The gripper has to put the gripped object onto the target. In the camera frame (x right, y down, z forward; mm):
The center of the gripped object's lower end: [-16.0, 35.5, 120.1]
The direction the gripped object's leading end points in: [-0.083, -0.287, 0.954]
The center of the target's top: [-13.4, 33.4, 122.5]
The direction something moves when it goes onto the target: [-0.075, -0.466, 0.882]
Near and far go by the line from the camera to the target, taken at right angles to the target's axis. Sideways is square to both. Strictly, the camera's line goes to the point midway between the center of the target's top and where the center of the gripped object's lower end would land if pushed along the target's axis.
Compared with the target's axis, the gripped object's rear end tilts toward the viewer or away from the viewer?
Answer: toward
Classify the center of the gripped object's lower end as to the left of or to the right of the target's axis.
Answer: left
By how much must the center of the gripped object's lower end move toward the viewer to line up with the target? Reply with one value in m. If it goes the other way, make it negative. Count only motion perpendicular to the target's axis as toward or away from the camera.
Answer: 0.001
